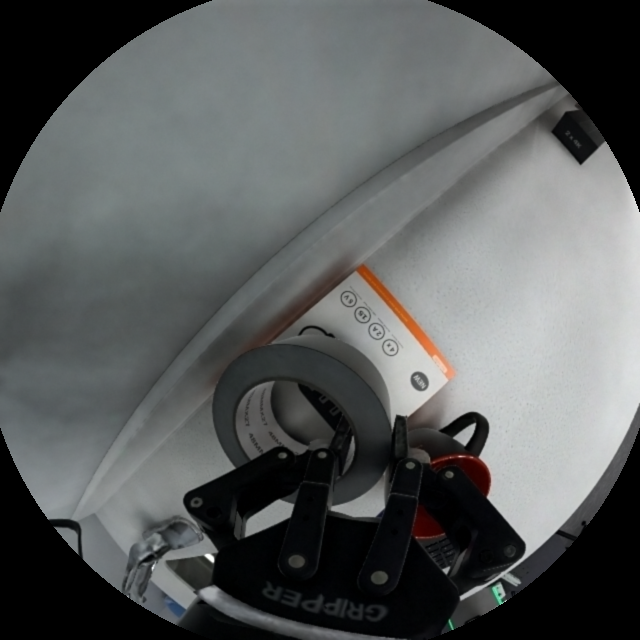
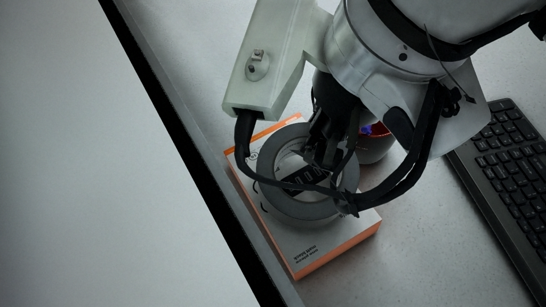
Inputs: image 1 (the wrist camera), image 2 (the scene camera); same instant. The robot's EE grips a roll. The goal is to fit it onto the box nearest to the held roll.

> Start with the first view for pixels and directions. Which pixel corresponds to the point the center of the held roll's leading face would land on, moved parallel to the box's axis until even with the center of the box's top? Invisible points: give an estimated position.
(317, 403)
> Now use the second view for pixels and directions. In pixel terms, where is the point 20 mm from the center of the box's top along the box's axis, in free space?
(296, 175)
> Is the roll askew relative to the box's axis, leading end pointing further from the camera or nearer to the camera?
further
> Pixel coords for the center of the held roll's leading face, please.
(303, 182)
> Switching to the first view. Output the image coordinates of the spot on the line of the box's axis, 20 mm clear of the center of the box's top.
(320, 398)
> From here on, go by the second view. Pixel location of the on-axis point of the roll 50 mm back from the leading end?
(307, 168)
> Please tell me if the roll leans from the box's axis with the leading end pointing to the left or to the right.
left
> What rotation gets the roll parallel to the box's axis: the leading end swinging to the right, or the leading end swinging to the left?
right
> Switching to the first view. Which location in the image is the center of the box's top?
(324, 393)
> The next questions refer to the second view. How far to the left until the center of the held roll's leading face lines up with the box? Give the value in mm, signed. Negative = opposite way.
8
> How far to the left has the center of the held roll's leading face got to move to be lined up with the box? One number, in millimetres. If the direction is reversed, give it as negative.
8
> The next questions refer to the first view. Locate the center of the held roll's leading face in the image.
(314, 408)
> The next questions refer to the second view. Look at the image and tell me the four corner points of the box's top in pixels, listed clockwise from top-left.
(222, 151), (299, 111), (383, 219), (293, 274)
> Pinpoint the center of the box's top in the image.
(296, 182)
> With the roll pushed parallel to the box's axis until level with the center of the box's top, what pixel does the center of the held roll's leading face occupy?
(303, 187)
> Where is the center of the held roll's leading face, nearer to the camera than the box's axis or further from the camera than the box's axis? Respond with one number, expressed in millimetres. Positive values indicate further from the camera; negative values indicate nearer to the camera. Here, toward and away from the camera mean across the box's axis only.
-7
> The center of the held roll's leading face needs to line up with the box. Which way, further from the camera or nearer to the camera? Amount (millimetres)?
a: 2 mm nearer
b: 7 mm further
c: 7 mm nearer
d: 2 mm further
b
